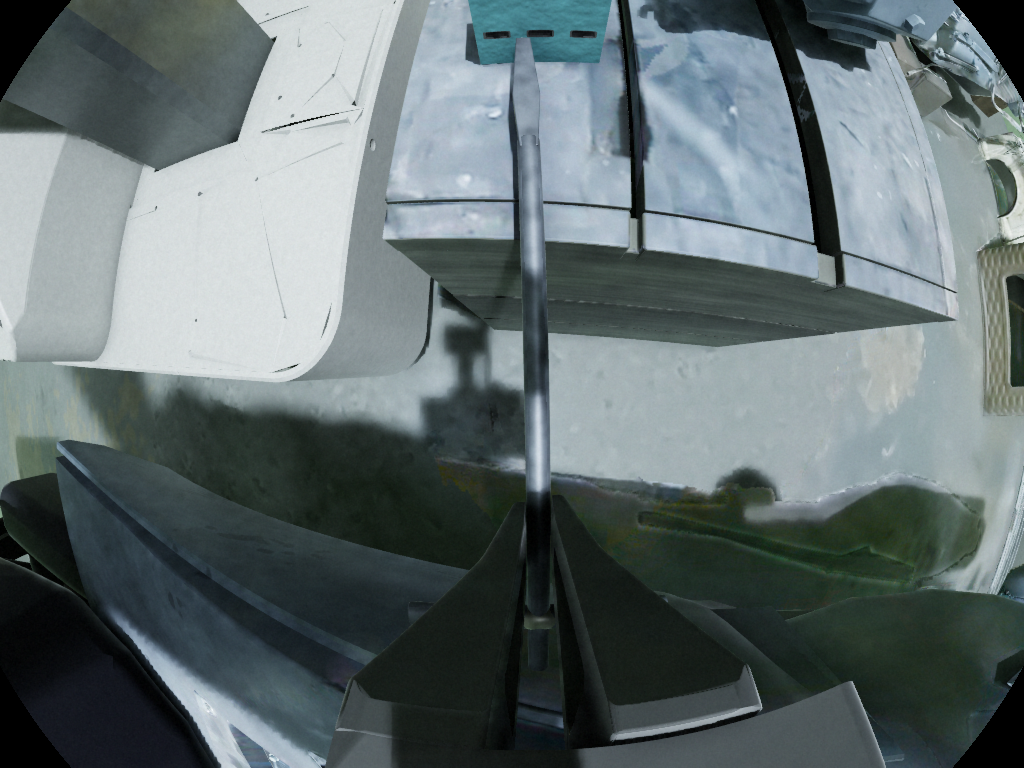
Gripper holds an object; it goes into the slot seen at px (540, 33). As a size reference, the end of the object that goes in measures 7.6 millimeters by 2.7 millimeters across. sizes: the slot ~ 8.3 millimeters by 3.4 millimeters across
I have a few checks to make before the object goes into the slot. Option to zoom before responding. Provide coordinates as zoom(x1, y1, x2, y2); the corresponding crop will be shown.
zoom(470, 0, 570, 100)
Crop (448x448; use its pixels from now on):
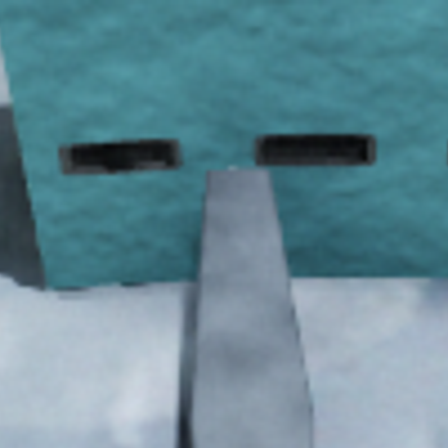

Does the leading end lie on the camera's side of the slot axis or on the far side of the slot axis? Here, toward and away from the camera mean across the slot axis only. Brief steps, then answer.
Leading end at [237, 170], slot at [314, 150]
Gap along the axis ≈ 0.7 mm
Pushed straight in, it lands at [237, 165]
Its miss has a component of 12.6 px away from the camera
Scale that way ≈ 8.23 px/mm
Offset = 12.6 / 8.23 = 1.5 mm
Answer: far side

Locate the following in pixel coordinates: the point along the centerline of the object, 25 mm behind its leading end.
[249, 382]

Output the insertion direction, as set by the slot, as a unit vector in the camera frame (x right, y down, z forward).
[-0.02, -1.00, -0.04]

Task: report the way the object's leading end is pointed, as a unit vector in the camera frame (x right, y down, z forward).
[-0.02, -1.00, -0.03]
